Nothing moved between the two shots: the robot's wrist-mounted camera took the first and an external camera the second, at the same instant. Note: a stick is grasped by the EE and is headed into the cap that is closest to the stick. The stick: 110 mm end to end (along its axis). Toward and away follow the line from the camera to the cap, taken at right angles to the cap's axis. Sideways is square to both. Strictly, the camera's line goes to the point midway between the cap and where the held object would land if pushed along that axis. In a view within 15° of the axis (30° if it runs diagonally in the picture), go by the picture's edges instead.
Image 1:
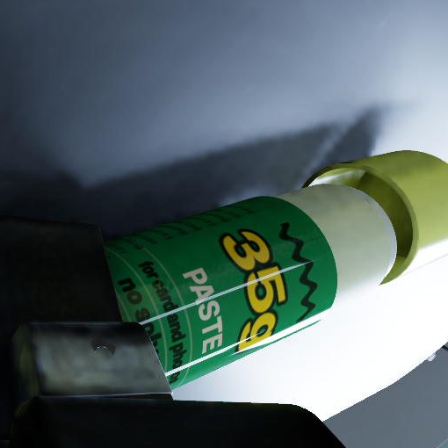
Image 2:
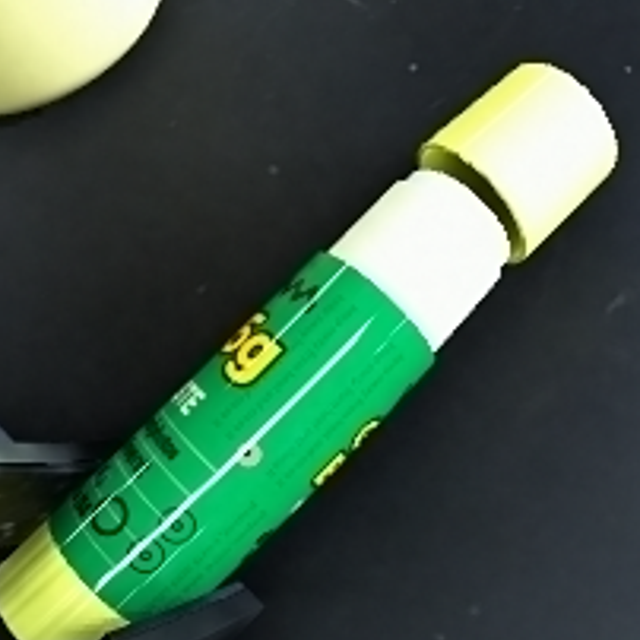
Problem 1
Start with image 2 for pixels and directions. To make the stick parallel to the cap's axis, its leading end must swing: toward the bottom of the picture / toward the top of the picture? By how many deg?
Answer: Down, 6°

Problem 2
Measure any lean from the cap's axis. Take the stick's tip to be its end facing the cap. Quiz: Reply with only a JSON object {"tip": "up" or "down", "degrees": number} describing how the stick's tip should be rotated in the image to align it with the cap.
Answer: {"tip": "down", "degrees": 6}

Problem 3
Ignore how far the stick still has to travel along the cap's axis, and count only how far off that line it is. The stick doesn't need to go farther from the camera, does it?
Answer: Yes, it does.

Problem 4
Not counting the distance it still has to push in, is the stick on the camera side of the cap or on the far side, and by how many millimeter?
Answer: On the camera side, 1.9 mm.

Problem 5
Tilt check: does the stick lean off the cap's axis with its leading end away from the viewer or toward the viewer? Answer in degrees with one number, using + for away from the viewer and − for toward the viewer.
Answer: 1

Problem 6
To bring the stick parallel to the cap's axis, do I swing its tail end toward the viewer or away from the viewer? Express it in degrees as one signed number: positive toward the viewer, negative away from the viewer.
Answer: -1
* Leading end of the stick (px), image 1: [345, 235]
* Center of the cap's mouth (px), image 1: [351, 225]
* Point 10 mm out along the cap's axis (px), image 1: [328, 232]
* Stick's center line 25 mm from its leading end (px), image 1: [275, 262]
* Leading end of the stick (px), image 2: [460, 215]
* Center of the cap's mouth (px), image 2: [469, 205]
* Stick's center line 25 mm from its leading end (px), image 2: [375, 308]
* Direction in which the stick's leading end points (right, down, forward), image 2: [0.69, -0.68, 0.24]
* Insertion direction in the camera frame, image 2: [0.76, -0.61, 0.21]
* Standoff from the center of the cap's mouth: 3.7 mm
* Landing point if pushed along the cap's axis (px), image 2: [473, 204]
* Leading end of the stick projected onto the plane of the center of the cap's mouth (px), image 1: [354, 232]

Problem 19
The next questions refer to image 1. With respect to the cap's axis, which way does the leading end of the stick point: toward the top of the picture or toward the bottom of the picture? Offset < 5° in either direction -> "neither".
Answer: neither
